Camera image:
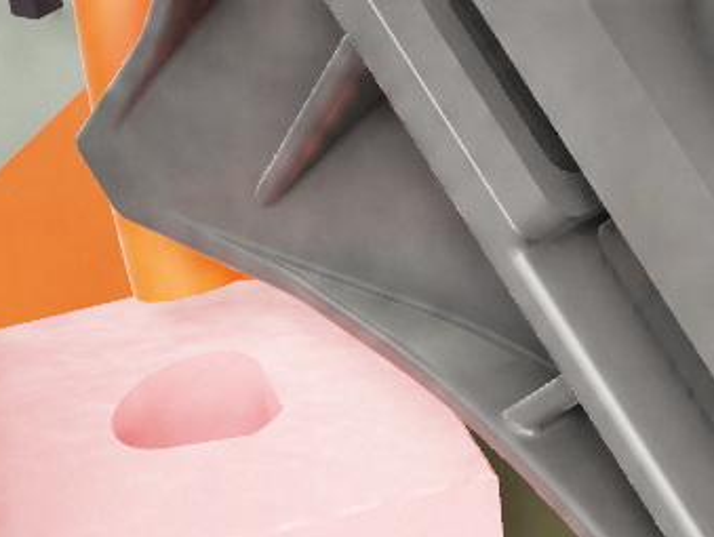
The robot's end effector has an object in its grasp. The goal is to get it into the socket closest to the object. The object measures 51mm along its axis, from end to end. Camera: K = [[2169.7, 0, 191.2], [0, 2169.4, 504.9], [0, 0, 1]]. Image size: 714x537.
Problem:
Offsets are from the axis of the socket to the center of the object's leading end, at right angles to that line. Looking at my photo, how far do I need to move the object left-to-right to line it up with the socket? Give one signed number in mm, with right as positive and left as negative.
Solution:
-5 mm
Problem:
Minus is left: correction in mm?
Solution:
-5 mm
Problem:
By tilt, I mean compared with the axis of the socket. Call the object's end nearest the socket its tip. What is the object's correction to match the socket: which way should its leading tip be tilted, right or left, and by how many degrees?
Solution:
Left, 3 degrees
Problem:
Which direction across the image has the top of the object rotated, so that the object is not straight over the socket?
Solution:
Left
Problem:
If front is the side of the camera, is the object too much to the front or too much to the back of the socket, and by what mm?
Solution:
Too much to the back, 6 mm.
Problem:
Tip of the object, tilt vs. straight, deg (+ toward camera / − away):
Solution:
15°
